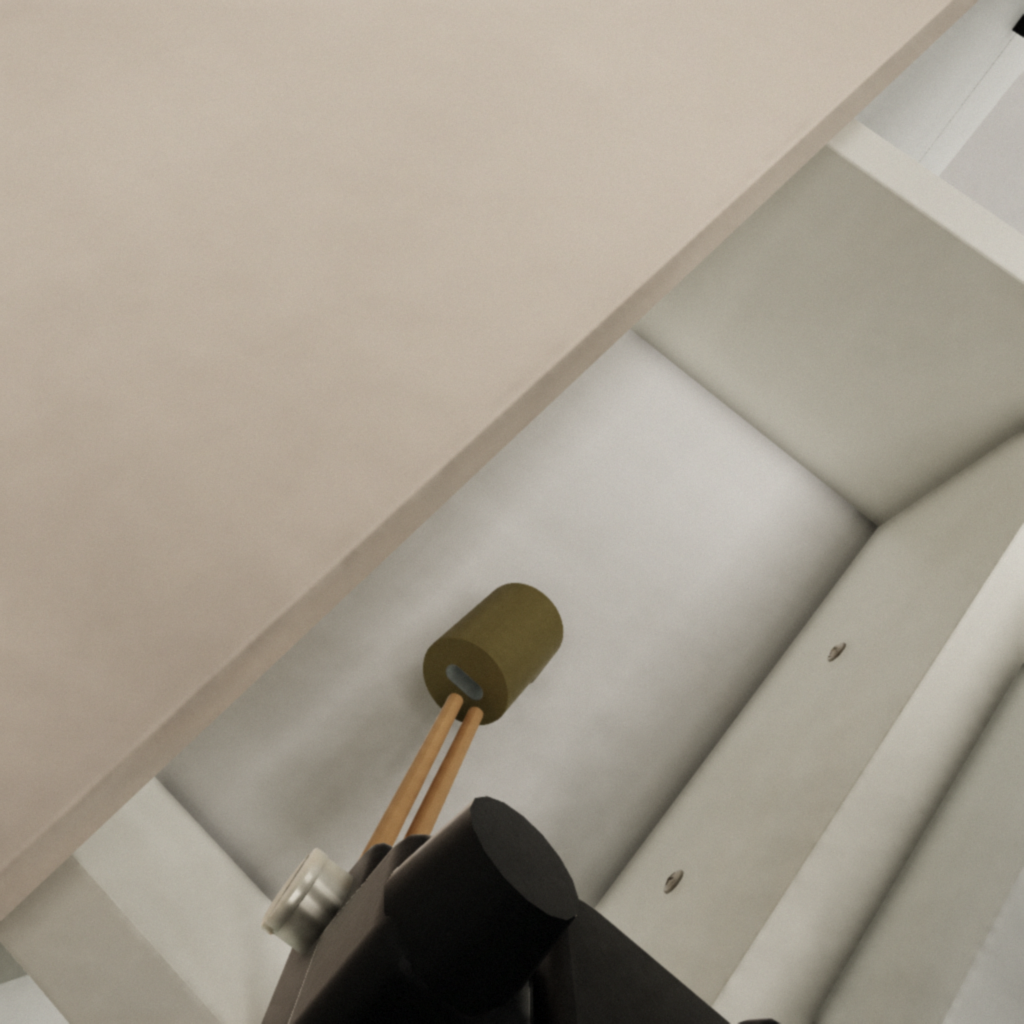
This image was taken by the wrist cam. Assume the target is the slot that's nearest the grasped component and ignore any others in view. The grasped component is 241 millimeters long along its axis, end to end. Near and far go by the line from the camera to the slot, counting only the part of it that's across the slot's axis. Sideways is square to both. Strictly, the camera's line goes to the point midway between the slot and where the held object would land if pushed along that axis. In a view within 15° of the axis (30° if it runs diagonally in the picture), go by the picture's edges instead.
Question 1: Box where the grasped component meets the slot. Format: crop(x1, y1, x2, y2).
crop(340, 640, 510, 810)
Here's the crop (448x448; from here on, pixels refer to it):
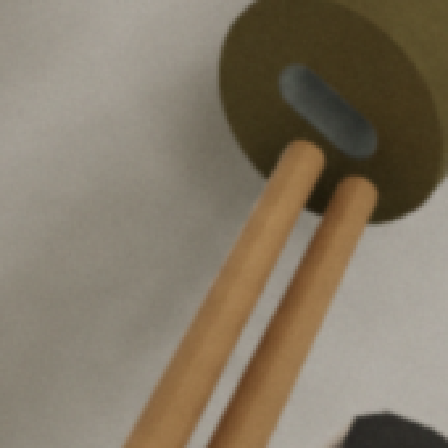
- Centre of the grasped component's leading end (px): (334,169)
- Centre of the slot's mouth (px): (327,111)
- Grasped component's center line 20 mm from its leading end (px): (275,288)
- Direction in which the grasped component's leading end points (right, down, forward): [0.27, -0.43, 0.86]
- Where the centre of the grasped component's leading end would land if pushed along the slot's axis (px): (357,145)
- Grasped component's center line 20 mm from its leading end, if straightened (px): (241,267)

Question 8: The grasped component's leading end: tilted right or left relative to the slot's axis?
Left

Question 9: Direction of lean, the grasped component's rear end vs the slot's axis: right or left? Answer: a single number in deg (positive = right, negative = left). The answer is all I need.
12

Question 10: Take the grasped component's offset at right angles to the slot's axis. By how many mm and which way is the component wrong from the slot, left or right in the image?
5.2 mm right

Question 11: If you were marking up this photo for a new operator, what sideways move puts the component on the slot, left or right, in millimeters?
Left, 5.2 mm
